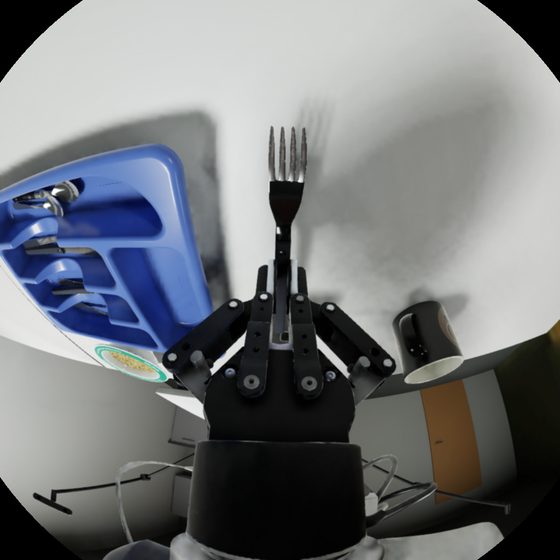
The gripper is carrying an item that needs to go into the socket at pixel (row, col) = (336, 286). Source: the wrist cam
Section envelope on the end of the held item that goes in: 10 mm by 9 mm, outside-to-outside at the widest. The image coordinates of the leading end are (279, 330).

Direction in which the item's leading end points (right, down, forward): [-0.03, 0.73, 0.68]
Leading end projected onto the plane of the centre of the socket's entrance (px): (279, 337)
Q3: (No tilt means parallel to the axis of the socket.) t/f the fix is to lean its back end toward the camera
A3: true
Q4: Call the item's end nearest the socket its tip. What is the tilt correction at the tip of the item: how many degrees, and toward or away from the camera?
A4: 4° away from the camera
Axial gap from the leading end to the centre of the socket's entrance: 0.0150 m
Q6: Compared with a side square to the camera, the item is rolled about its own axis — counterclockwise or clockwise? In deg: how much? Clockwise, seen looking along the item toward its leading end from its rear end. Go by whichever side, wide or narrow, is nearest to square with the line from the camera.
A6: Unclear from this view: somewhere between 18° clockwise and 12° counterclockwise. A closer look or another angle would help.
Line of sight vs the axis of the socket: 30°
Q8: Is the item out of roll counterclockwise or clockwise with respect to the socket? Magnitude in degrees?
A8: Can't tell exactly from this view: somewhere between 24° clockwise and 6° counterclockwise. I'd look again from closer, or from another side.
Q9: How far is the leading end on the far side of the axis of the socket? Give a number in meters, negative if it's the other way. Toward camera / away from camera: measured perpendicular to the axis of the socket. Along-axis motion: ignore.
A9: -0.0019
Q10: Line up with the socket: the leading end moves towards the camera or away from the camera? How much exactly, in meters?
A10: Away, 0.0019 m
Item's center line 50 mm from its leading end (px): (280, 298)
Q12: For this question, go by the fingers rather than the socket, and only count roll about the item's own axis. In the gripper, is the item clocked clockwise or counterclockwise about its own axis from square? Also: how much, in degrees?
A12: Can't tell exactly from this view: probably between 27° clockwise and 3° counterclockwise. A closer look or another angle would help.
